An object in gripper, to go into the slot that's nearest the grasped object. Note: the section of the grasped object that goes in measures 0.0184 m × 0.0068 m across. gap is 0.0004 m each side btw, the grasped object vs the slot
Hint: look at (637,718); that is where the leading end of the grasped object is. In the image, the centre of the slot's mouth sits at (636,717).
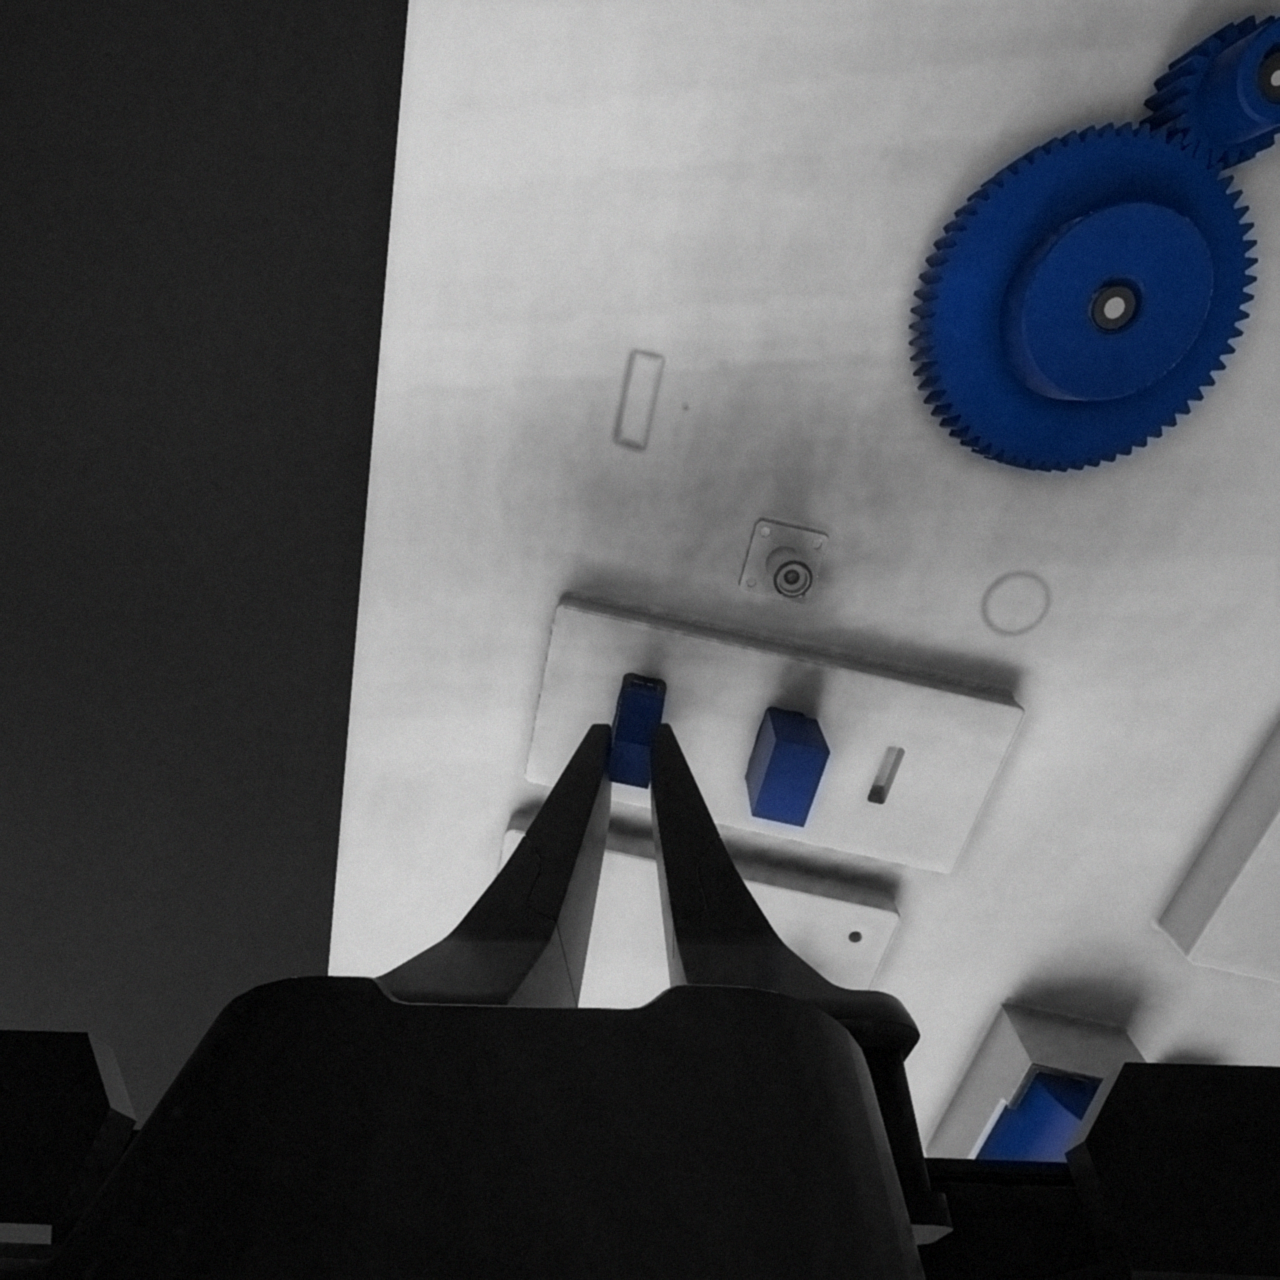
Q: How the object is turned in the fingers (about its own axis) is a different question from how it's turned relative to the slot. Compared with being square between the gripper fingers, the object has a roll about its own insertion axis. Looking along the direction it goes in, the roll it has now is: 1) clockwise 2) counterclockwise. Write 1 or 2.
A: 1
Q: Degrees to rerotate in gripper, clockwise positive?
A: -11.7°
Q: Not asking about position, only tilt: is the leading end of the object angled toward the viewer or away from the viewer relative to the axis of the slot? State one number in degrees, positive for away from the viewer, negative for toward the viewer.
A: 4.4
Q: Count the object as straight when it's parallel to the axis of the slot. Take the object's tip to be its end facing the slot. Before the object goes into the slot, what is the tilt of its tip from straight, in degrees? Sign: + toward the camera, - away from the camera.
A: -4.4°
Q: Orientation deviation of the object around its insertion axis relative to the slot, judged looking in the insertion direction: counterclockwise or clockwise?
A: counterclockwise
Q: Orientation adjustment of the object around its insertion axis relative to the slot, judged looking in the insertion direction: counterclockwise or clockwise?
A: clockwise
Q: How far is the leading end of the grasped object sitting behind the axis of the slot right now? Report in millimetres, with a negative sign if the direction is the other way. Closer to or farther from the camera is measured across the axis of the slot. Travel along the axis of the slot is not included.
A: -0.3
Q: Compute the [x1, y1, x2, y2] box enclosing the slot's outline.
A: [614, 679, 660, 754]
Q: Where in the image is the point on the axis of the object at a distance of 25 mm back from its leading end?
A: (631,761)
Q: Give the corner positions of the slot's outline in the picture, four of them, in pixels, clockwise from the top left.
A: (630,679), (660,686), (642,754), (614,747)
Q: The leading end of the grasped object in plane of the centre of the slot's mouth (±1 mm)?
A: yes
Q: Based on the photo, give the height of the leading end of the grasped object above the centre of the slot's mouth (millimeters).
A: 0.8 mm
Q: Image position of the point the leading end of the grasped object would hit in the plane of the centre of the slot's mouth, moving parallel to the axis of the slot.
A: (637,716)
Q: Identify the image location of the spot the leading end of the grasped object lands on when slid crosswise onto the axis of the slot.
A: (636,718)
